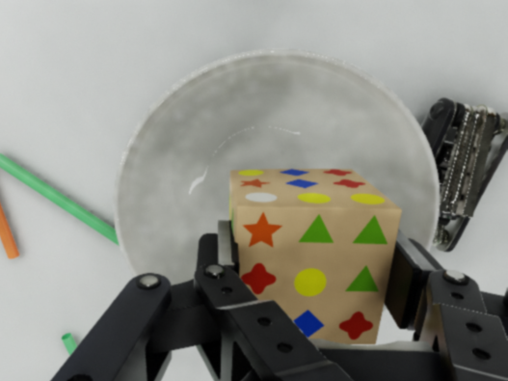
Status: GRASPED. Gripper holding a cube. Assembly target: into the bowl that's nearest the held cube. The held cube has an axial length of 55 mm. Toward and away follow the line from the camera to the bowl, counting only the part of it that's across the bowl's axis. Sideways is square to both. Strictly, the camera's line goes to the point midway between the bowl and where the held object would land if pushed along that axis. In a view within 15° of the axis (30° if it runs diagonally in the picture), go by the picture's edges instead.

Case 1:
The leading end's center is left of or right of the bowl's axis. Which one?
Right
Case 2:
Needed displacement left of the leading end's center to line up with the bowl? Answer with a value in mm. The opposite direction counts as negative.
6.2
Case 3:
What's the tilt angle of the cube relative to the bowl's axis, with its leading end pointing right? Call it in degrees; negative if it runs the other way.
-1
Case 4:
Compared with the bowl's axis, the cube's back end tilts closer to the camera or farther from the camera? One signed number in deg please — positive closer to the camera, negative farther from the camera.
1
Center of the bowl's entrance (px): [271, 221]
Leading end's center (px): [286, 224]
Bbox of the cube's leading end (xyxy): [228, 168, 352, 276]
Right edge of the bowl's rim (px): [431, 170]
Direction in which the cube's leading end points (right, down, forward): [0.05, -0.37, 0.93]
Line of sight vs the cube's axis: 23°
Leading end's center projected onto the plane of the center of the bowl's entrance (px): [285, 221]
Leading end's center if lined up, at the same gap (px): [272, 225]
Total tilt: 1°
